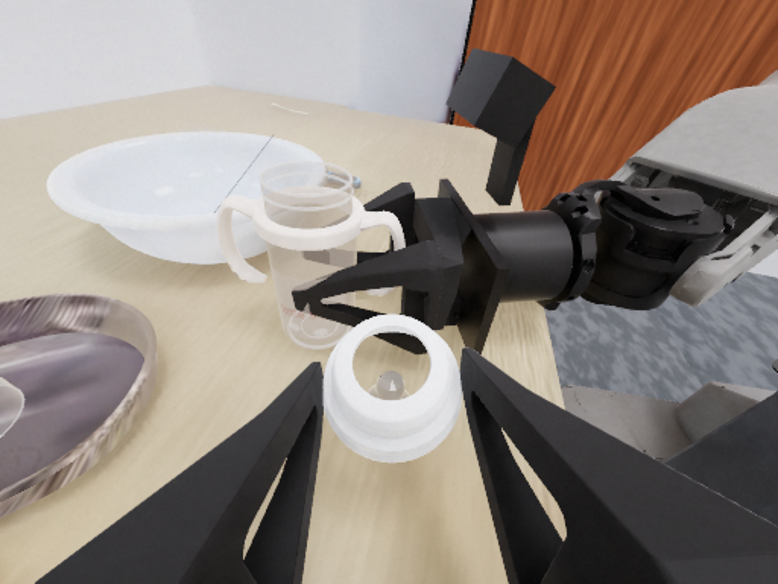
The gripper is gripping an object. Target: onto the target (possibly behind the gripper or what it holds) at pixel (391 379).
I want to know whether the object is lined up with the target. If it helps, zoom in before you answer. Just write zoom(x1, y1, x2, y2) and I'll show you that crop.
zoom(320, 290, 510, 480)
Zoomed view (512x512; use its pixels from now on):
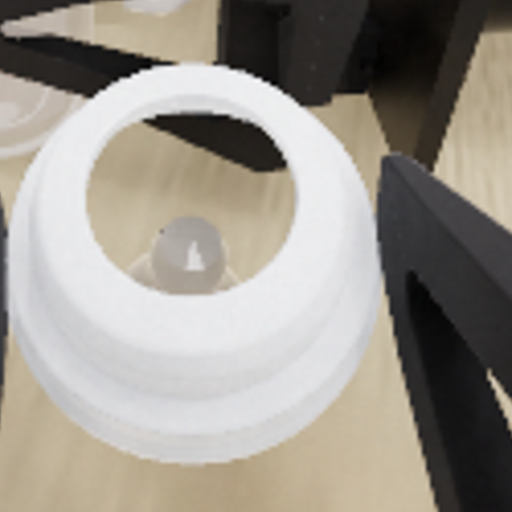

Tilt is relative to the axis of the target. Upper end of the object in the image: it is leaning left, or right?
left

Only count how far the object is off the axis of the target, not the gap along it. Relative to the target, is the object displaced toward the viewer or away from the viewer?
Toward the viewer

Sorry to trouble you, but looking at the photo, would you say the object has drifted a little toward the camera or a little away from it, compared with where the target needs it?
toward

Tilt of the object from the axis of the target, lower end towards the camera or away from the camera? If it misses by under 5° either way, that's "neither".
away

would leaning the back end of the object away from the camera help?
yes

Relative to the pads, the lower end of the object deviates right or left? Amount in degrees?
0.1° left
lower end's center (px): [192, 257]
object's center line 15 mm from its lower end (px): [191, 216]
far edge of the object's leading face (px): [215, 97]
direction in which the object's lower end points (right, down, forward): [0.01, 0.59, 0.81]
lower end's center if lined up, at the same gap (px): [195, 214]
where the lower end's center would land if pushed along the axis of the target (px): [188, 282]
